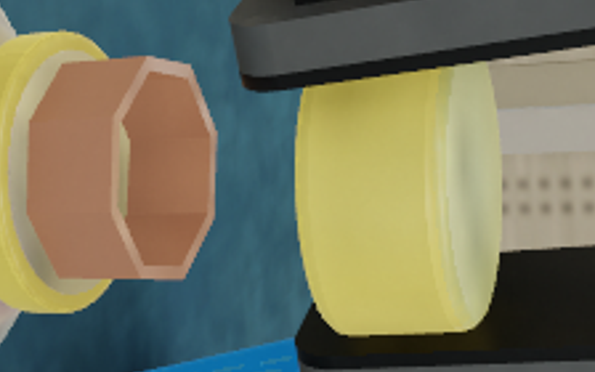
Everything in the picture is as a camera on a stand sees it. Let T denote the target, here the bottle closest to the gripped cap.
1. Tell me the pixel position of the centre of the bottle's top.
(165, 170)

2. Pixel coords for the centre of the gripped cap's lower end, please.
(333, 190)

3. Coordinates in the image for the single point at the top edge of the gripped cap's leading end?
(327, 42)

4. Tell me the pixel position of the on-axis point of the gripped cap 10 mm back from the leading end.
(436, 182)

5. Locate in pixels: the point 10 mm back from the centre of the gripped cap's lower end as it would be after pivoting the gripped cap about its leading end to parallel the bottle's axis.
(431, 188)

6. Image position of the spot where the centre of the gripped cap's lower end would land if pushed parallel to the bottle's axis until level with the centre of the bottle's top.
(193, 193)

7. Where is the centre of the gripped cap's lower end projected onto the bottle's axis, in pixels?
(308, 165)

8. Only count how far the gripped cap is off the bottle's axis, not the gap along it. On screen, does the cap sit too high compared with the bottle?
No

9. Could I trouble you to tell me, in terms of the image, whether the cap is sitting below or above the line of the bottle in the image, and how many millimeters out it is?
Below, 3 mm

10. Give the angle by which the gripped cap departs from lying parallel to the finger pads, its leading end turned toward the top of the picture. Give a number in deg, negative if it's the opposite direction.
1

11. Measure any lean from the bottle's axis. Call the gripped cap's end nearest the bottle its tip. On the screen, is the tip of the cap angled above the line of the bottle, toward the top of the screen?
No

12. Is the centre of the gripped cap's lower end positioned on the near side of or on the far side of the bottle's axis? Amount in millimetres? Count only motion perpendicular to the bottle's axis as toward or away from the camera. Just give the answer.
6 mm to the far side

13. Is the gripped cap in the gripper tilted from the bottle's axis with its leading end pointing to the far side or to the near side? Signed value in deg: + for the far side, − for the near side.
-8

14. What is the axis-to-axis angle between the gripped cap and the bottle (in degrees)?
8
